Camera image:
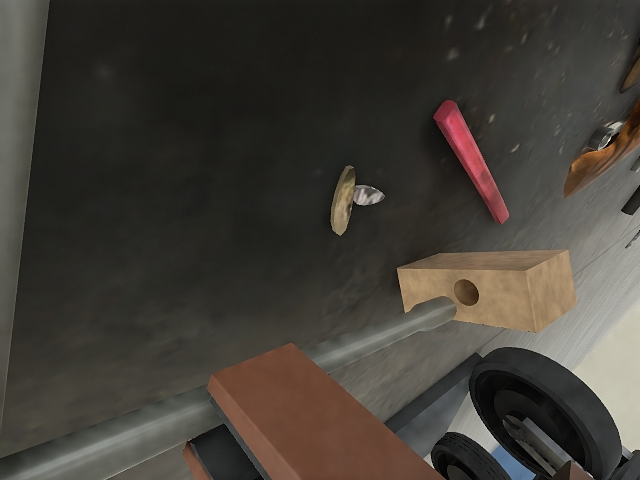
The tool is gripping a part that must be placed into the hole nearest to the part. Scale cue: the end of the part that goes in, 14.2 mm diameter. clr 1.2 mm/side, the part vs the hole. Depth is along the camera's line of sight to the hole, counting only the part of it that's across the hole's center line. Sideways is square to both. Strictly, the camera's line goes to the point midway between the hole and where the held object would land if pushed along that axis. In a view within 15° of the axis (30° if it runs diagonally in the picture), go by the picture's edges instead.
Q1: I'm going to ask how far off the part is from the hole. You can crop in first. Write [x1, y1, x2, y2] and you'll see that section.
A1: [370, 240, 530, 400]
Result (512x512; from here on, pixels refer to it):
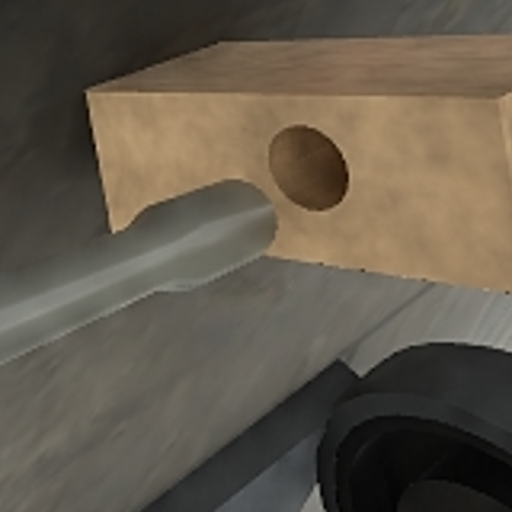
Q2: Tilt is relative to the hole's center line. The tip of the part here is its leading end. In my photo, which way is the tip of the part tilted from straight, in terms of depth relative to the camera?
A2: Away from the camera
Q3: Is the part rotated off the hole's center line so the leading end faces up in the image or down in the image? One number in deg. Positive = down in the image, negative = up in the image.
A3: +2
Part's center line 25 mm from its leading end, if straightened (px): (143, 265)
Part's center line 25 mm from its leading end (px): (177, 243)
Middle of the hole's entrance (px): (307, 168)
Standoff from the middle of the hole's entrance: 23.2 mm
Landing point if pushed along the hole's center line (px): (312, 182)
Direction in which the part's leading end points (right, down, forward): [0.65, -0.01, 0.76]
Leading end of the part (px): (236, 219)
